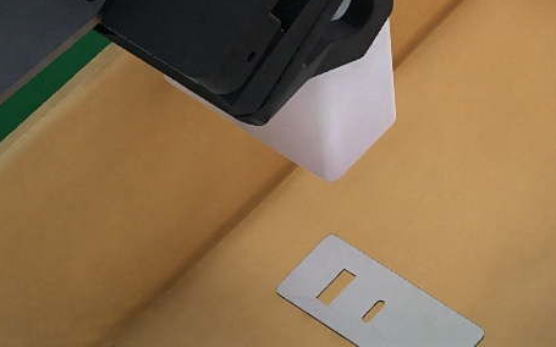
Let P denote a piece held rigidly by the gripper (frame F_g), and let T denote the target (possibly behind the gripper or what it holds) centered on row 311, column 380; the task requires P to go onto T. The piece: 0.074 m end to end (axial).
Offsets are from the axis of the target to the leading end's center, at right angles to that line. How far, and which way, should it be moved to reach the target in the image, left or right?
19.5 mm right

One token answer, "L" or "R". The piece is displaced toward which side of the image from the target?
L

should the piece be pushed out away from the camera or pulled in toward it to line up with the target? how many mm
pulled in toward the camera, 10.5 mm

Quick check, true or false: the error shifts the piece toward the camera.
False

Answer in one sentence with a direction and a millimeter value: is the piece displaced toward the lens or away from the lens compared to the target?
It is displaced 10.5 mm away from the lens.
